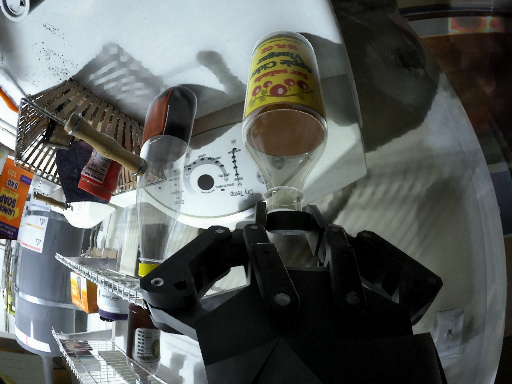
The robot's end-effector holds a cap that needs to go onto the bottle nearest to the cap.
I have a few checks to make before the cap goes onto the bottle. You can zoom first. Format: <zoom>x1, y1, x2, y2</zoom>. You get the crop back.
<zoom>230, 170, 330, 270</zoom>
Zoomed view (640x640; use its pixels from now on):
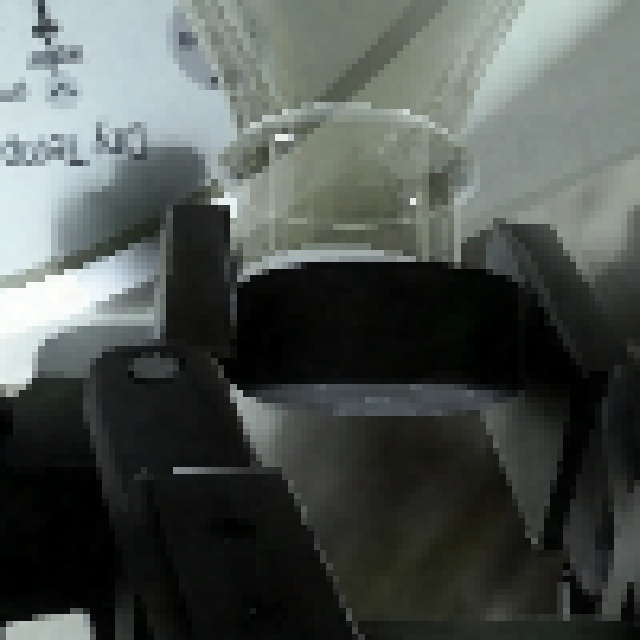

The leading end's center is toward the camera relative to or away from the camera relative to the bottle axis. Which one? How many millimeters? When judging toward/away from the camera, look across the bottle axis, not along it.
Unclear from this view: somewhere between 12.0 mm toward and 1.0 mm toward. I'd look again from closer, or from another side.

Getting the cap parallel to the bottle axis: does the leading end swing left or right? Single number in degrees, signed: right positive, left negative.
0

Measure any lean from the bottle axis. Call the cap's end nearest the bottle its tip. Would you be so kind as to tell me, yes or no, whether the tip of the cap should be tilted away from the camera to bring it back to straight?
Yes

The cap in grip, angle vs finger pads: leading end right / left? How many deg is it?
0°
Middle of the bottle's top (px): (344, 281)
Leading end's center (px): (380, 289)
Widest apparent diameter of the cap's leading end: 285 px
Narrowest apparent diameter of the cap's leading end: 57 px
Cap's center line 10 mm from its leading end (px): (379, 383)
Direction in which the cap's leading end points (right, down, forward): [0.05, -0.95, 0.29]
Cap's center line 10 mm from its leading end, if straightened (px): (379, 382)
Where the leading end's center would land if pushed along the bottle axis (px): (381, 275)
